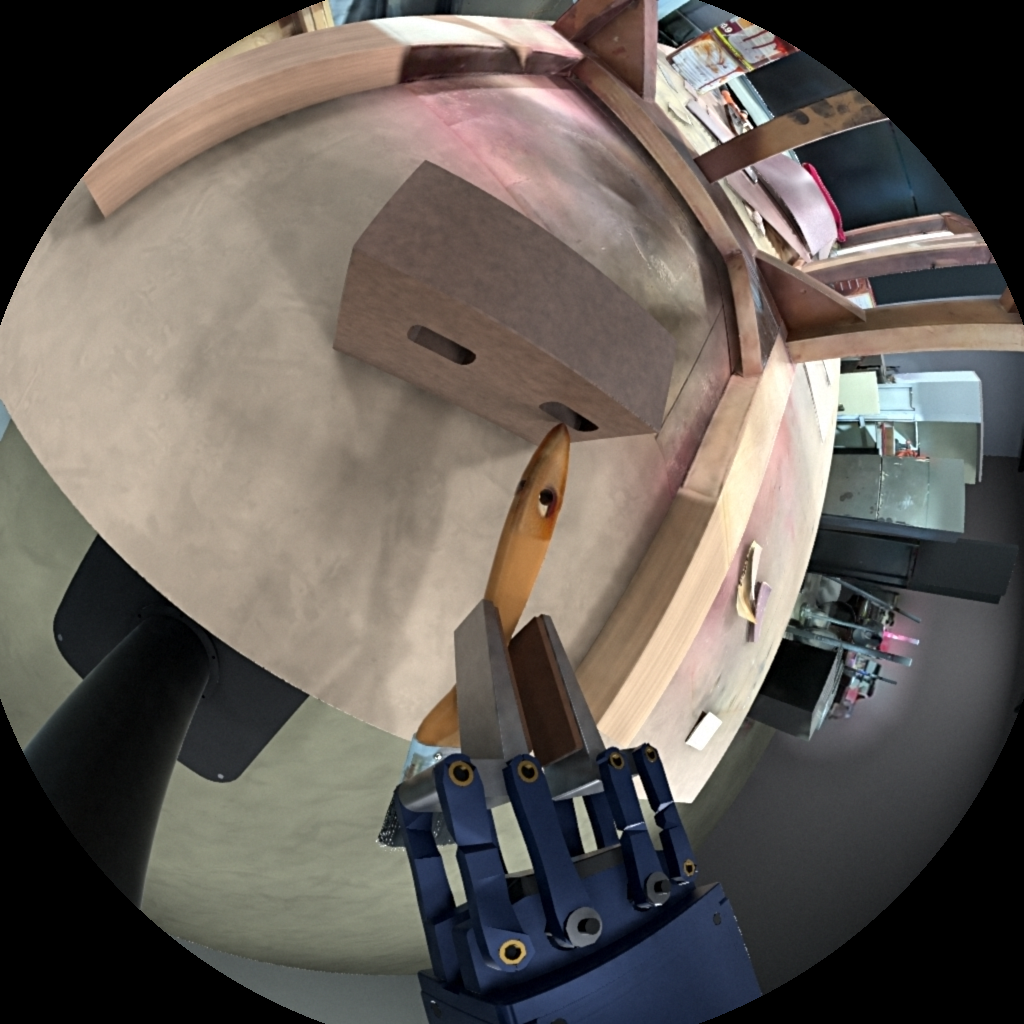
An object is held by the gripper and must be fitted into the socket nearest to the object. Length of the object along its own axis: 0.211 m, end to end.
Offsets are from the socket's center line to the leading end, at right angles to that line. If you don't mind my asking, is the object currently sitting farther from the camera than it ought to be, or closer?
farther
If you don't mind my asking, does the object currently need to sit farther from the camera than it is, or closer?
closer
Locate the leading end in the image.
(562, 423)
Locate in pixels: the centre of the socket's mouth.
(569, 417)
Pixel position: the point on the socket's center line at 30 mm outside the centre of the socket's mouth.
(546, 488)
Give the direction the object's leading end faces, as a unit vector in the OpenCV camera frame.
[0.32, -0.94, 0.10]
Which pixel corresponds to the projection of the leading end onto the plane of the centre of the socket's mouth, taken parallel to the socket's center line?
(563, 422)
